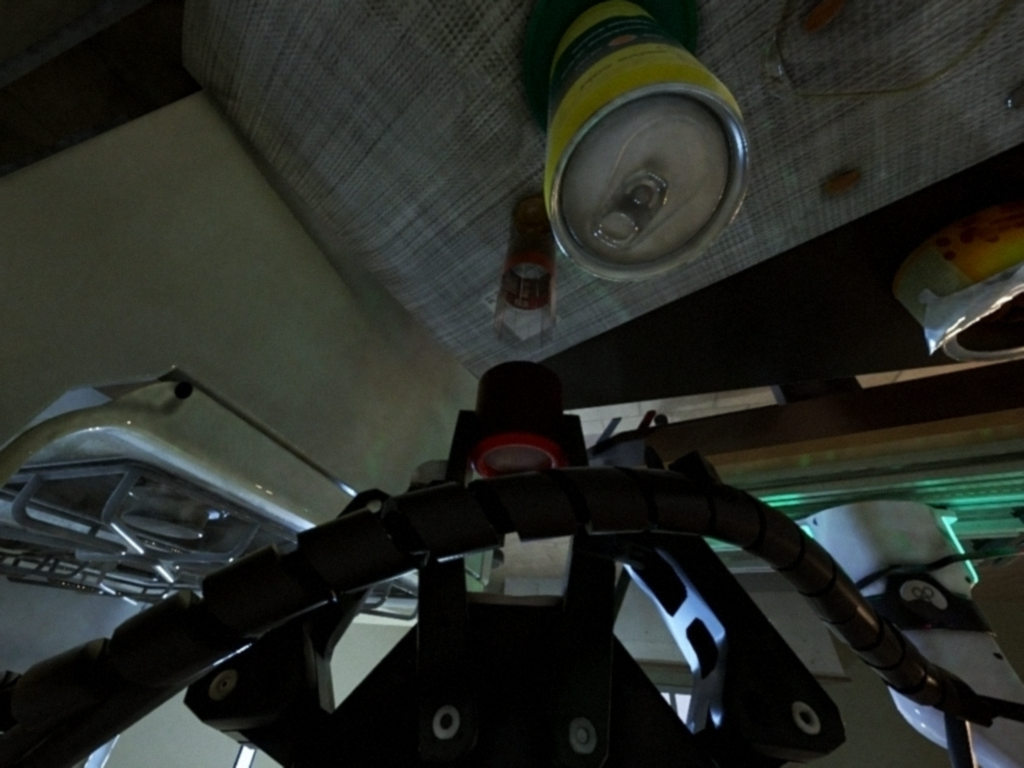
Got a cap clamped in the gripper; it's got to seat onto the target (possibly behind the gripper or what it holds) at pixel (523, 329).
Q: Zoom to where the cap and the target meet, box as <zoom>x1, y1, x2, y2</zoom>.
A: <zoom>390, 300, 660, 570</zoom>
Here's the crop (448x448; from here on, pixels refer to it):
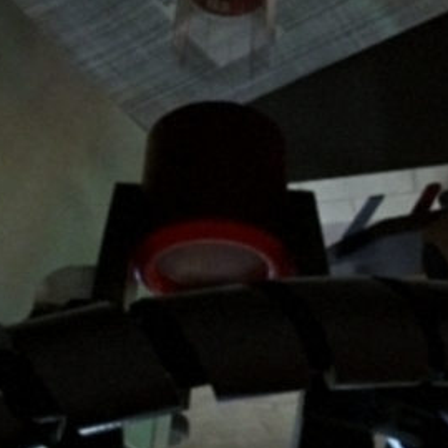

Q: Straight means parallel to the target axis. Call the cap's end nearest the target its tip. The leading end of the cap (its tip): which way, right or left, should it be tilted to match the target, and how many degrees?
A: Right, 3°

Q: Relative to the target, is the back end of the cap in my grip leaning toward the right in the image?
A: Yes

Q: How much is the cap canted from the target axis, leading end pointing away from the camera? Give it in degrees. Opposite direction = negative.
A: 3

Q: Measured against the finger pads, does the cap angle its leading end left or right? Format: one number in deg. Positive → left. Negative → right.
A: 1

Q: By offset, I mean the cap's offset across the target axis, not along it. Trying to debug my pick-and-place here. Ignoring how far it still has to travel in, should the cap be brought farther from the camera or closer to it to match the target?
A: Closer

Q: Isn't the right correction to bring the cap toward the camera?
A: Yes

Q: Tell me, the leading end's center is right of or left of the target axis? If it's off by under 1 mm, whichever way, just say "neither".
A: neither

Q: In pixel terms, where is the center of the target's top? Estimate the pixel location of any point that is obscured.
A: (222, 49)

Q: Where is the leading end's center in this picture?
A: (215, 150)

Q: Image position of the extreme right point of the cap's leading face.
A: (286, 153)

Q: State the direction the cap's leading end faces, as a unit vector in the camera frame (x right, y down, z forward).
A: [0.02, -0.74, 0.67]

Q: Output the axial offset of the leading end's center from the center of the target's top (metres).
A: 0.0383 m

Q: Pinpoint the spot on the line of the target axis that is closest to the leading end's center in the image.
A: (213, 145)

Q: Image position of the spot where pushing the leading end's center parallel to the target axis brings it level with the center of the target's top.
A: (223, 54)
